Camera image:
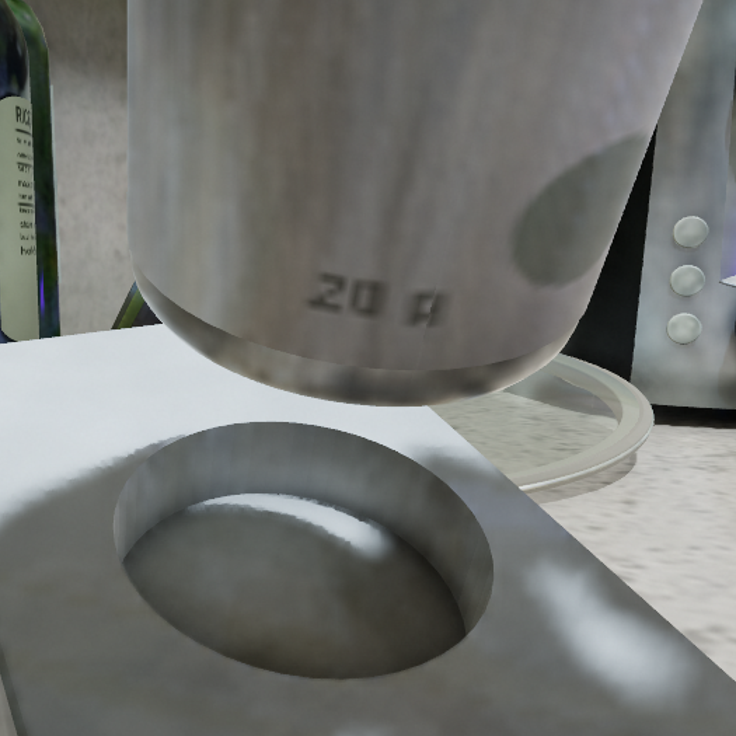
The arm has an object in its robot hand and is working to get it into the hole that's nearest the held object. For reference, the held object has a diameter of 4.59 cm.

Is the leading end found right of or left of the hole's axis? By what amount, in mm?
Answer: Right, 0.1 mm

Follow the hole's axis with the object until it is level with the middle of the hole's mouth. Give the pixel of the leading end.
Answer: (303, 526)

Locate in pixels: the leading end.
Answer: (346, 289)

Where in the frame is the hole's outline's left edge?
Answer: (121, 491)

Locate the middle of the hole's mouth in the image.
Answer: (302, 526)

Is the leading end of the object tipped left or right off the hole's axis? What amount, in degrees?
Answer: 0°

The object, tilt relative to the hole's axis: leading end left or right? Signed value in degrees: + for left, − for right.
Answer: 0

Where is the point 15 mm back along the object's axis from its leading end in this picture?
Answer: (370, 151)

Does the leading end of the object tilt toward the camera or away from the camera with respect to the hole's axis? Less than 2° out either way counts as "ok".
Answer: Away

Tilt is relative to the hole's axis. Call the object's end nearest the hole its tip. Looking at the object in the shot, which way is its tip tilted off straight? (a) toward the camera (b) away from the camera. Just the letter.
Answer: b

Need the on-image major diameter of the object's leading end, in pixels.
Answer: 422 px

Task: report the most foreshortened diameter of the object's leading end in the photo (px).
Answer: 211 px

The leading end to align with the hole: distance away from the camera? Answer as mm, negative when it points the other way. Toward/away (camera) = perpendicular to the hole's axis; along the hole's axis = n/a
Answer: -0.1

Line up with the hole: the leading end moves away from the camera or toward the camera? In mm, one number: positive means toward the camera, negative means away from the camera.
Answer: 0.1

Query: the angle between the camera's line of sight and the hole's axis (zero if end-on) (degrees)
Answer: 50°
